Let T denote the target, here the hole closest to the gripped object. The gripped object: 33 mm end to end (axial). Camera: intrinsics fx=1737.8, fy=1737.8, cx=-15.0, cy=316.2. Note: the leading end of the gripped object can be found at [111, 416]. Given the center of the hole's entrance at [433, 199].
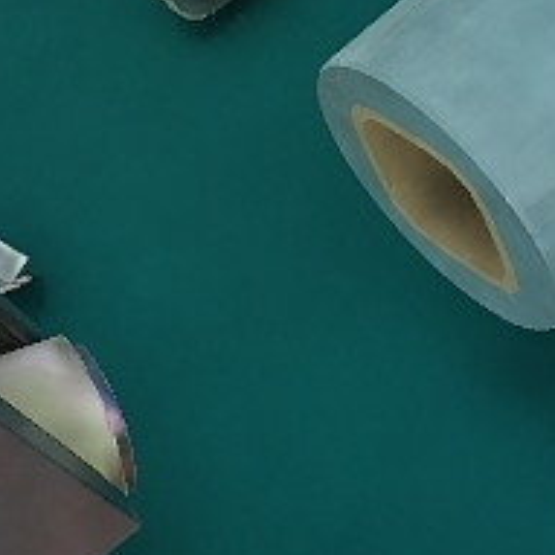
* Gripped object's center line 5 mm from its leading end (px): [62, 434]
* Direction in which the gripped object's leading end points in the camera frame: [0.94, -0.34, 0.09]
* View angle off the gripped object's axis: 82°
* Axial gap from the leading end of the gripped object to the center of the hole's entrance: 36 mm
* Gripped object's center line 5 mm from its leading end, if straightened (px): [71, 449]
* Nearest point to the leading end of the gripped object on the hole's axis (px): [141, 446]

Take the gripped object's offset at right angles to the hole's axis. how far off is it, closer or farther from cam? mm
farther, 5 mm

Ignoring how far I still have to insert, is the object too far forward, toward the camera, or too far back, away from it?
It's too far back.

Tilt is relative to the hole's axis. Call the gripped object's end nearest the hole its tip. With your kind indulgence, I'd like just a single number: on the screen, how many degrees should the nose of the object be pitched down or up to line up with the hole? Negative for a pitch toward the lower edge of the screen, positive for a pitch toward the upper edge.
+20°

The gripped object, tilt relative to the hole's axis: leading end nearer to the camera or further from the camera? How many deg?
Further, 5°

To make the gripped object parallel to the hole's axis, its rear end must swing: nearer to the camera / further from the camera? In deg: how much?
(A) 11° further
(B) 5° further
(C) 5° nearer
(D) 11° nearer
B
